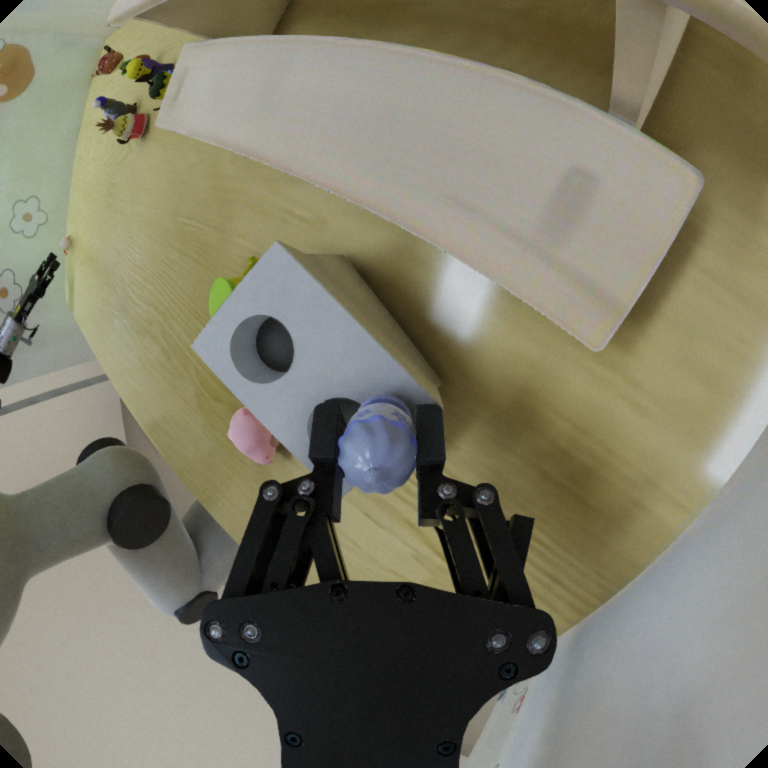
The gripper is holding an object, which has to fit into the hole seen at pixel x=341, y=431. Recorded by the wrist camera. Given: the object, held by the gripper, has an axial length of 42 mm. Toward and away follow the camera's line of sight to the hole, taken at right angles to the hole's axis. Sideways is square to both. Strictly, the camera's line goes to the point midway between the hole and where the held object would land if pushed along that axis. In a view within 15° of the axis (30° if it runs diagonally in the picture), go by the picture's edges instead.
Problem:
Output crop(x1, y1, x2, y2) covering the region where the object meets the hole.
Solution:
crop(250, 330, 520, 600)
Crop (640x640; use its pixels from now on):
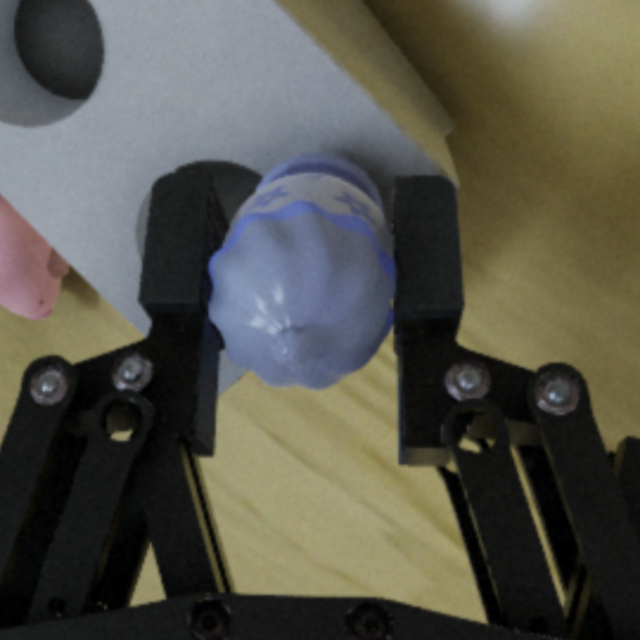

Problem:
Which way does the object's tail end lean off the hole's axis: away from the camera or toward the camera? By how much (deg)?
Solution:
Away, 3.4°

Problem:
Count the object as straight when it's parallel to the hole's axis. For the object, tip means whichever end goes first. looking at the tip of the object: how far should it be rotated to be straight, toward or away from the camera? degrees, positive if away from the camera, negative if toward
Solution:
+3.4°

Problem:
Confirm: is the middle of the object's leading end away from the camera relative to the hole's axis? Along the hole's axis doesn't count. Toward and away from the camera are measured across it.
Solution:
No

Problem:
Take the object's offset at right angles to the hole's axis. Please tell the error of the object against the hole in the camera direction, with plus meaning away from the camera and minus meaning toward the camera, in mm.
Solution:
-12 mm

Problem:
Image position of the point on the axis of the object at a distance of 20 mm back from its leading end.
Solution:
(306, 270)

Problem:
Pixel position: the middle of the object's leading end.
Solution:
(317, 214)

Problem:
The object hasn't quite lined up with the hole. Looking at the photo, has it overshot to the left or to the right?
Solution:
It has overshot to the right.

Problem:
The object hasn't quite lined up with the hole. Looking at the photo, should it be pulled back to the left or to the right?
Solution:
It should be pulled back to the left.

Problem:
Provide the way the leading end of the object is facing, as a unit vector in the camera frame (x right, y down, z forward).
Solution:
[0.07, -0.27, 0.96]

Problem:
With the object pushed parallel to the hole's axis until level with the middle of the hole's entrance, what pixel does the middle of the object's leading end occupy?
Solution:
(318, 208)

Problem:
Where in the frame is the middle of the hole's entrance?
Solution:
(216, 241)
